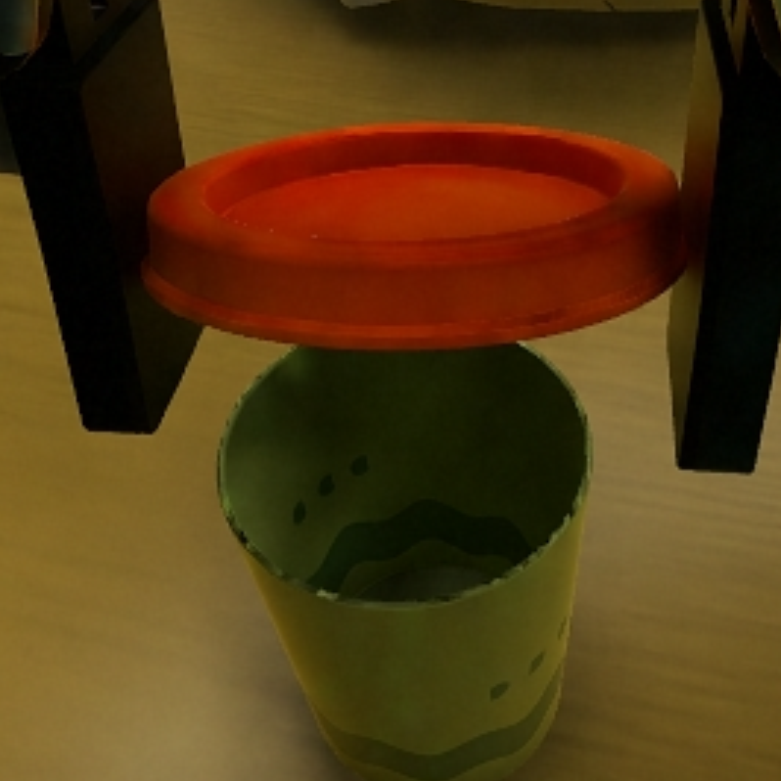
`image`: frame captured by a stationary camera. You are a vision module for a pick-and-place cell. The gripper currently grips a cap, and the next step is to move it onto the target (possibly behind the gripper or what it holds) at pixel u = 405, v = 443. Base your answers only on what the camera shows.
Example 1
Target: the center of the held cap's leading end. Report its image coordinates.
(415, 253)

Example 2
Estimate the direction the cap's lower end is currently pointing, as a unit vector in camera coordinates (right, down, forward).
[0.04, 0.94, 0.34]

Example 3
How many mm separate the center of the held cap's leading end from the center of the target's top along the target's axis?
34 mm

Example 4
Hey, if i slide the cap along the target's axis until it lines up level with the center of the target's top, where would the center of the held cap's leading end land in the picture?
(420, 476)

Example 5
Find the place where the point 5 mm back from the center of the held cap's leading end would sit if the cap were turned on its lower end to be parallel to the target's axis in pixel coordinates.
(414, 213)

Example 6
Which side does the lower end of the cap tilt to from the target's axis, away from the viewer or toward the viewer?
toward

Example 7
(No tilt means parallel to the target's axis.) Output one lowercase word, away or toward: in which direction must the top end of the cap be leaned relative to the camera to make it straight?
toward

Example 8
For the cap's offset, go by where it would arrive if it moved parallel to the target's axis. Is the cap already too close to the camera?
Yes

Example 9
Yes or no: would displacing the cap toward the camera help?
No
